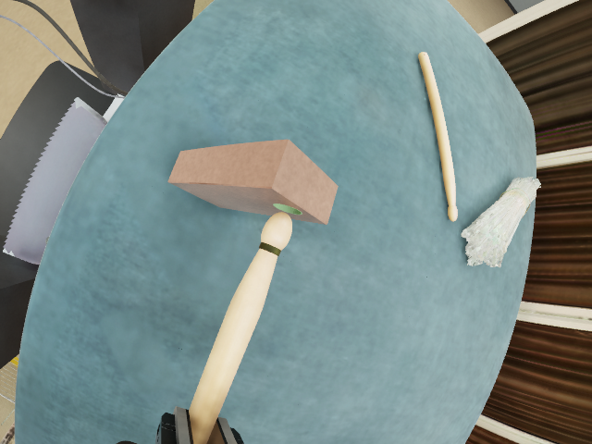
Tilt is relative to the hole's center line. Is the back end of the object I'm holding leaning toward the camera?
Yes.
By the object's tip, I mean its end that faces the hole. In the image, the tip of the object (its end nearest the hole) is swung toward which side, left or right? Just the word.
right
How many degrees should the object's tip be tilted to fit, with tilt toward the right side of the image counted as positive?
-5°
